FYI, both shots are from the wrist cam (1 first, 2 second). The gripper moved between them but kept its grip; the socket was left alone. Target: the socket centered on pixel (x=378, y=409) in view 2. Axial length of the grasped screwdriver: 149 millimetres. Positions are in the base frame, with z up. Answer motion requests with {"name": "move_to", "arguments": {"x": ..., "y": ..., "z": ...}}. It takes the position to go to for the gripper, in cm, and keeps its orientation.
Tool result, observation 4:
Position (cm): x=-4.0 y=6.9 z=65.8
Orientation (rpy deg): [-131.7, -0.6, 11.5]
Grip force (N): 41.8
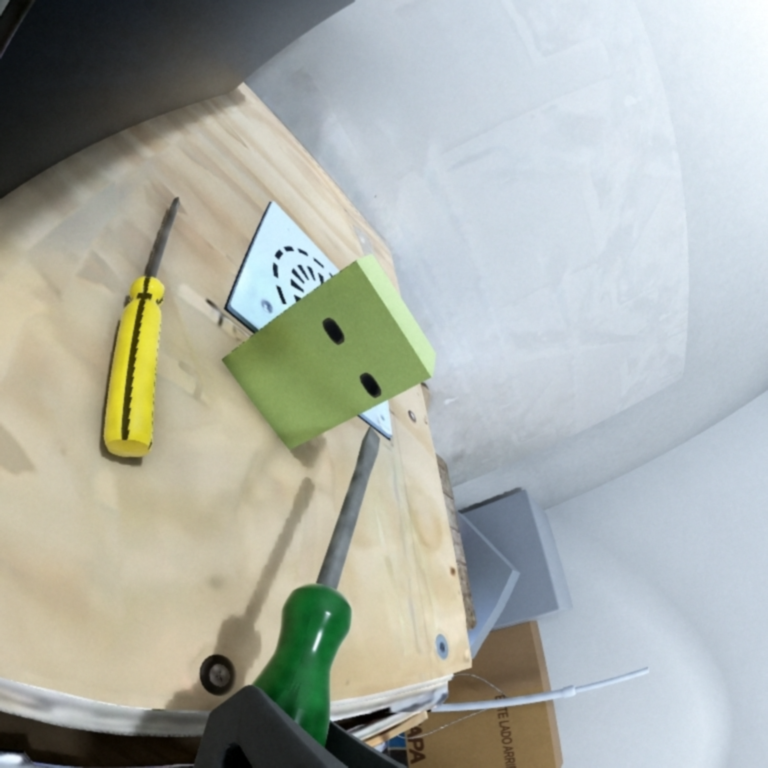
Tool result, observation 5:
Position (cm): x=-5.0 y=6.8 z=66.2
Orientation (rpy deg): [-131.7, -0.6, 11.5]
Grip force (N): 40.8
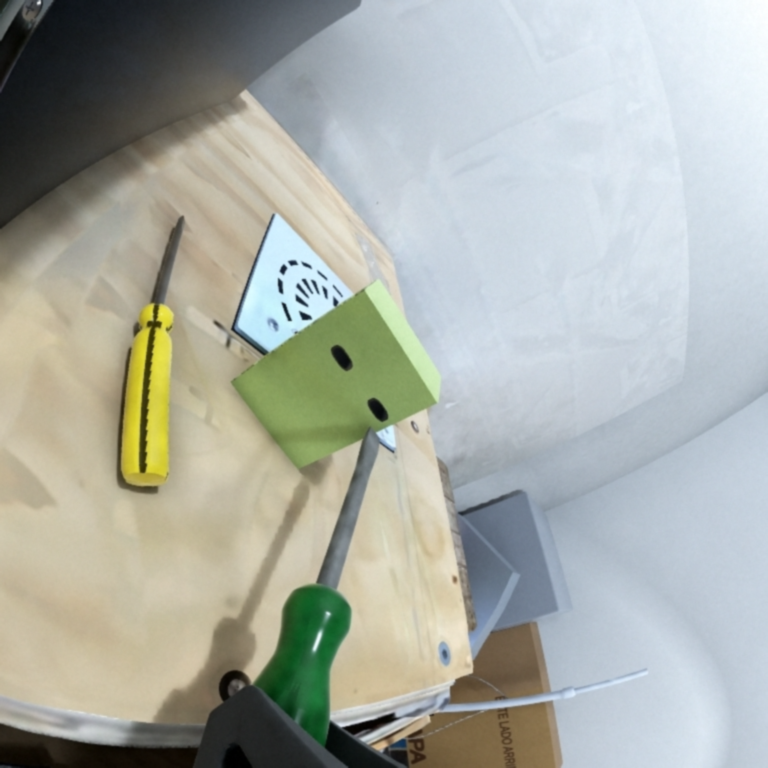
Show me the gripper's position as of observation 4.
x=-4.0 y=6.9 z=65.8
